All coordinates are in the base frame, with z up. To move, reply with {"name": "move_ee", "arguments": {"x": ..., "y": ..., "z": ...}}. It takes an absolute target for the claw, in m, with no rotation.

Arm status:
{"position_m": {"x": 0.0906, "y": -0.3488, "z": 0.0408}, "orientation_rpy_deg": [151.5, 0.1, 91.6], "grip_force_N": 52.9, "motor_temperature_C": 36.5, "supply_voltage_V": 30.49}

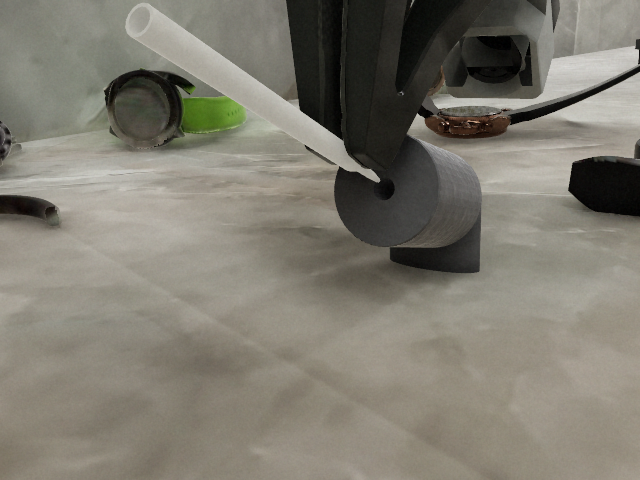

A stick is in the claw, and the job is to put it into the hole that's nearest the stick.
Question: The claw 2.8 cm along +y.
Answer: {"name": "move_ee", "arguments": {"x": 0.0906, "y": -0.3208, "z": 0.0408}}
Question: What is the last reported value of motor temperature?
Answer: 36.5 C
